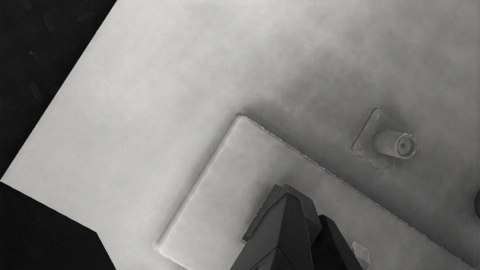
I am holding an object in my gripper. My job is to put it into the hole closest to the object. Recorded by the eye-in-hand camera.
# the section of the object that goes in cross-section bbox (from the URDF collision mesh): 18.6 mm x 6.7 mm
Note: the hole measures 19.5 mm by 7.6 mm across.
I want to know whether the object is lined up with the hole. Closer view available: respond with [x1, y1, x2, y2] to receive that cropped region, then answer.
[210, 130, 350, 270]
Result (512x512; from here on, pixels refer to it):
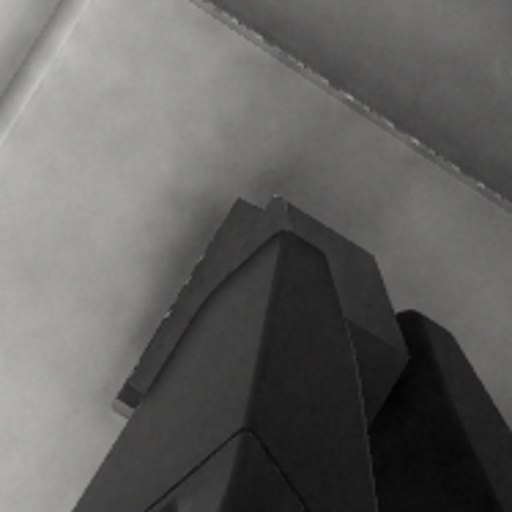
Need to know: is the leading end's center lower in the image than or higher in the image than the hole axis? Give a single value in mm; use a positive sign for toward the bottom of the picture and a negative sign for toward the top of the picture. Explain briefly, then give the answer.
Leading end at (213, 307), hole at (203, 332)
Gap along the axis ≈ 2.7 mm
Pushed straight in, it lands at (203, 300)
Its miss has a component of 31.7 px toward the top of the picture
Scale that way ≈ 11.08 px/mm
Offset = 31.7 / 11.08 = 2.9 mm
Final answer: -2.9
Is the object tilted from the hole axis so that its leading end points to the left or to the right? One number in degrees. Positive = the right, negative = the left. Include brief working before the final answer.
Leading end at (213, 307)
10 mm back along its center line: (256, 335)
If it were straight, that would be at (255, 336)
The difference has a component of 0.5 px to the right
At about 11.35 px/mm, that's 0.5 / 11.35 = 0.0 mm
Its tail end leans asin(0.0 / 10) = 0° that way
Final answer: 0
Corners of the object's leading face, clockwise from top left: (238, 197), (297, 234), (189, 417), (127, 382)
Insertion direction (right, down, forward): [-0.30, -0.10, 0.95]
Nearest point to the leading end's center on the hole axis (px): (213, 339)
